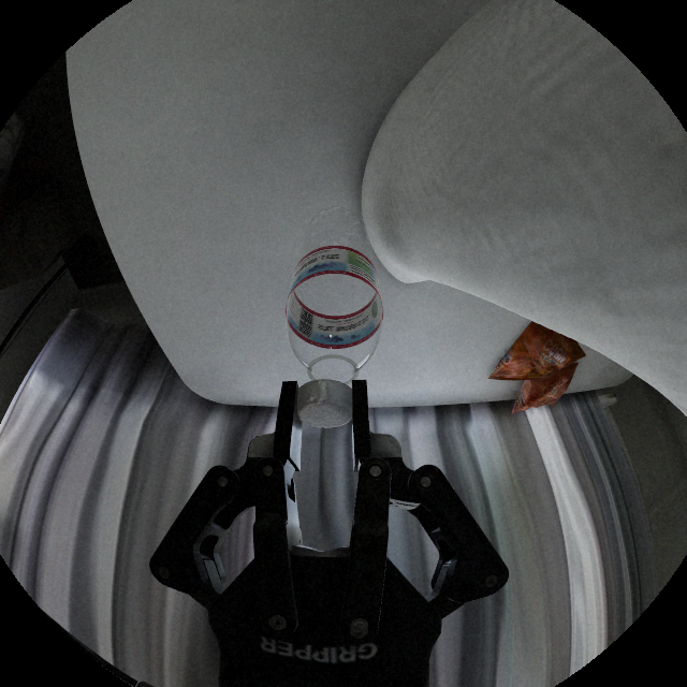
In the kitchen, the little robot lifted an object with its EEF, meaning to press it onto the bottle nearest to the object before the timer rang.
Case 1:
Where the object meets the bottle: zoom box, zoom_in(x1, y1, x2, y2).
zoom_in(260, 340, 380, 460)
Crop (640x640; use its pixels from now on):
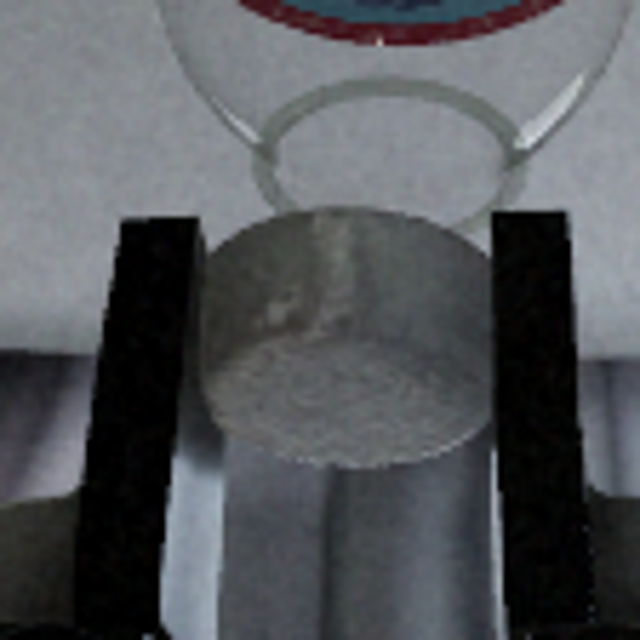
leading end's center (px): [350, 292]
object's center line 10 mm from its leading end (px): [348, 387]
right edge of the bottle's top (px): [505, 260]
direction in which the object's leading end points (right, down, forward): [-0.02, -0.73, 0.68]
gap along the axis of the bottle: 6 mm
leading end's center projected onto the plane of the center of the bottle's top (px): [352, 239]
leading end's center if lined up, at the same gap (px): [387, 309]
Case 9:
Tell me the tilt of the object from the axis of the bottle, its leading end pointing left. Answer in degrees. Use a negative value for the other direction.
+1
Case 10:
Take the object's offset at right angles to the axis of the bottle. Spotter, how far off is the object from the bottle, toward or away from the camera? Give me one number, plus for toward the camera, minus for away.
+3 mm
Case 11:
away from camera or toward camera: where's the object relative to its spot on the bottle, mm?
toward camera, 3 mm
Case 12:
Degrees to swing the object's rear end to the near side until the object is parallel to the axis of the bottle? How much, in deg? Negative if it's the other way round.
+1
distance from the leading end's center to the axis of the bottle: 4 mm
